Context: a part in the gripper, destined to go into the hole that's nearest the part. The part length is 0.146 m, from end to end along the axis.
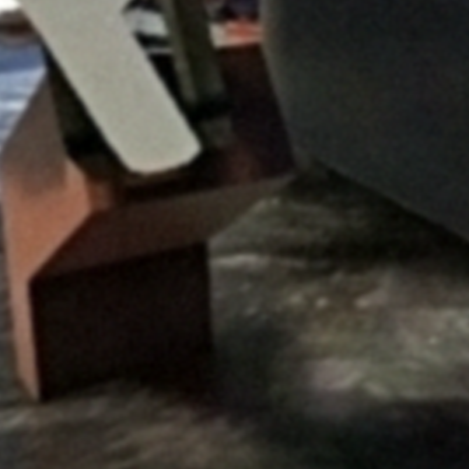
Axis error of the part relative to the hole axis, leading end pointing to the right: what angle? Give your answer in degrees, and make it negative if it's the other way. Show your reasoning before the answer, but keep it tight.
Leading end at (166,164)
50 mm back along its center line: (119,70)
If it were straight, that would be at (274,56)
The difference has a component of 144.9 px to the left
At about 7.52 px/mm, that's 144.9 / 7.52 = 19.3 mm
Its back end leans asin(19.3 / 50) = 23° that way, so its leading end points to the right
Answer: 23
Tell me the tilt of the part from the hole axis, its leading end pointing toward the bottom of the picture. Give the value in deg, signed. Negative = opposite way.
-6
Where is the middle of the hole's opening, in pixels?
(159,175)
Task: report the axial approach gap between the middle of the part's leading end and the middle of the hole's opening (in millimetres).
5.8
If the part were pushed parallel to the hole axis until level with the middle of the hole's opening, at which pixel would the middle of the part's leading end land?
(156,174)
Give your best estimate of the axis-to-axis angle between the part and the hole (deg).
24
